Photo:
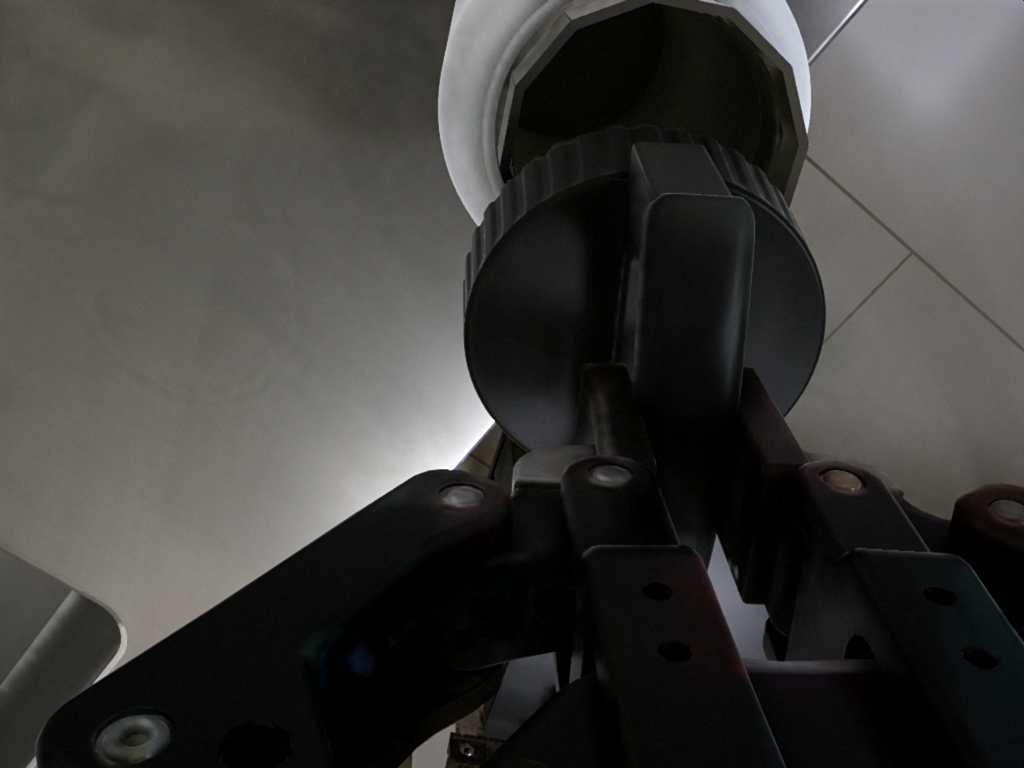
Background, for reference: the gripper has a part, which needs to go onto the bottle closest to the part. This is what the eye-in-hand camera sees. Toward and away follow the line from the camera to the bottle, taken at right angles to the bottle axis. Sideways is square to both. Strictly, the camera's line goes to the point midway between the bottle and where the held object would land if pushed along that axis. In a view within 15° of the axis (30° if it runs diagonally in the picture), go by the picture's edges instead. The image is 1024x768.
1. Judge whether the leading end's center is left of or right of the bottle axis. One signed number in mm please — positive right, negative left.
-16.6
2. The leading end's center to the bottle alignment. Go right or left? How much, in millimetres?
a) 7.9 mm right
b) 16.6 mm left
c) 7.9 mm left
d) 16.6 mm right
d
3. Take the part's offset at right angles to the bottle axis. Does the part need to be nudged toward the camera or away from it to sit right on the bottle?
Toward it
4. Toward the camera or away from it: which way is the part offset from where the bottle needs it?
Away
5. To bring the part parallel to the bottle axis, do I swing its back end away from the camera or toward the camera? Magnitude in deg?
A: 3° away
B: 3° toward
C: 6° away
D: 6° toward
D
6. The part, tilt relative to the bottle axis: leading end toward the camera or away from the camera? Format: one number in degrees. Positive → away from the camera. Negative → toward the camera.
-6
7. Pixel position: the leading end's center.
(631, 289)
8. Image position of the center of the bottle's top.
(654, 157)
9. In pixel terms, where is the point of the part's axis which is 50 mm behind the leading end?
(664, 429)
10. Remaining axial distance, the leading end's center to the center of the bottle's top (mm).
8.4 mm
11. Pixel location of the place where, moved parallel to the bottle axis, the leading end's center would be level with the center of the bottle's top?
(626, 275)
